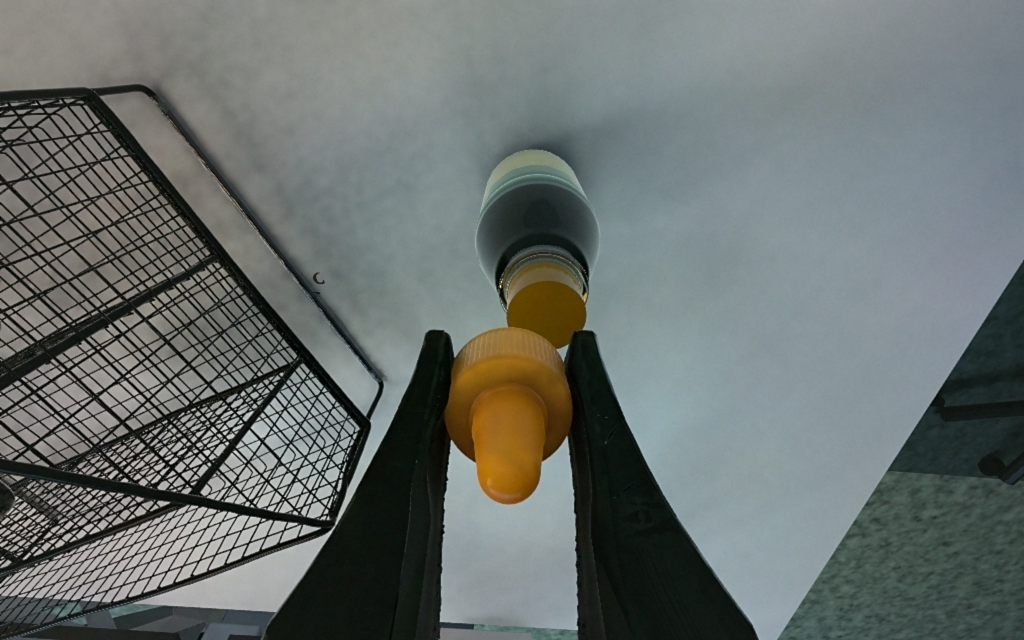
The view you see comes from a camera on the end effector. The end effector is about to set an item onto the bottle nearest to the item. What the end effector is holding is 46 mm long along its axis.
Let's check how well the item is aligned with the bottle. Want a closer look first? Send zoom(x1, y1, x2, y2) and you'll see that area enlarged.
zoom(290, 210, 700, 620)
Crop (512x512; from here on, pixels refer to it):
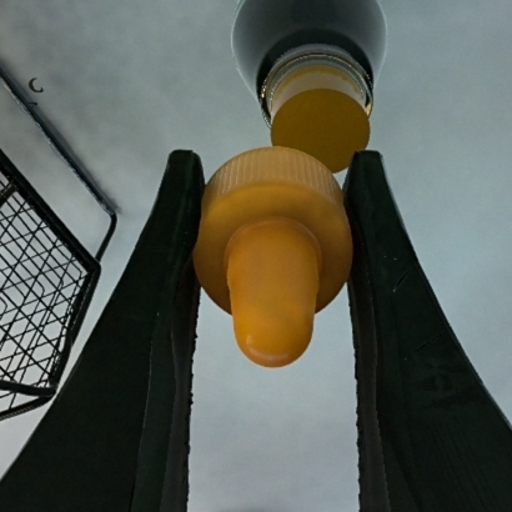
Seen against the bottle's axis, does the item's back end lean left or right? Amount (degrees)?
Right, 2 deg
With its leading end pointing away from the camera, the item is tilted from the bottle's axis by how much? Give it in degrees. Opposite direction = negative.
+13
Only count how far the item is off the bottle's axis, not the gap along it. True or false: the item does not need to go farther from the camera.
True
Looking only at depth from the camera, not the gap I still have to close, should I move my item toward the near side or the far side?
Toward the near side.
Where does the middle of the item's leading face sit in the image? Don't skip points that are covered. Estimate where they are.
(272, 215)
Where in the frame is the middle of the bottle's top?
(319, 133)
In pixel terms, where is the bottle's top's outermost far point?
(321, 176)
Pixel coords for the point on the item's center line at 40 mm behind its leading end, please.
(275, 324)
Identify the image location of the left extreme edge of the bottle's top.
(269, 136)
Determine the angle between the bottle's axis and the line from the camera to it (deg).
29 deg
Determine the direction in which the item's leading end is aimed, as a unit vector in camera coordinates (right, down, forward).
[-0.02, -0.28, 0.96]
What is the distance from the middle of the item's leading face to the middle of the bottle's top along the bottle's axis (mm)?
28.5 mm
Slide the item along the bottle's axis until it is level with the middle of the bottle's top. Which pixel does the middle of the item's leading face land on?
(274, 148)
